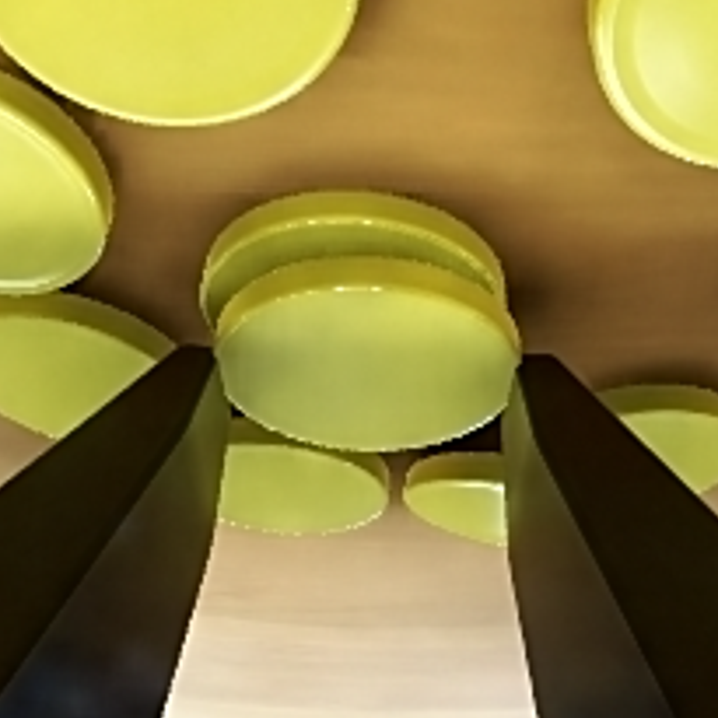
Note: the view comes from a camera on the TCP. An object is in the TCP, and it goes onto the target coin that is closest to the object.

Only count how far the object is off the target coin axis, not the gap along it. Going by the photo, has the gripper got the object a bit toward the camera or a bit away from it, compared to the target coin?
A bit away from the camera, 3 mm.
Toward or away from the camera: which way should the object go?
Toward the camera
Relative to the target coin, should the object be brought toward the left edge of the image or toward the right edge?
It should be brought toward the left edge.
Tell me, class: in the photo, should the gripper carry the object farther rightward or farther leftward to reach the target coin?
It should carry it farther leftward.
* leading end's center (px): (367, 348)
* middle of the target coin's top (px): (351, 321)
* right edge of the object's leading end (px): (517, 354)
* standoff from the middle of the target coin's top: 1 mm
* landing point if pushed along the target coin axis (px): (368, 338)
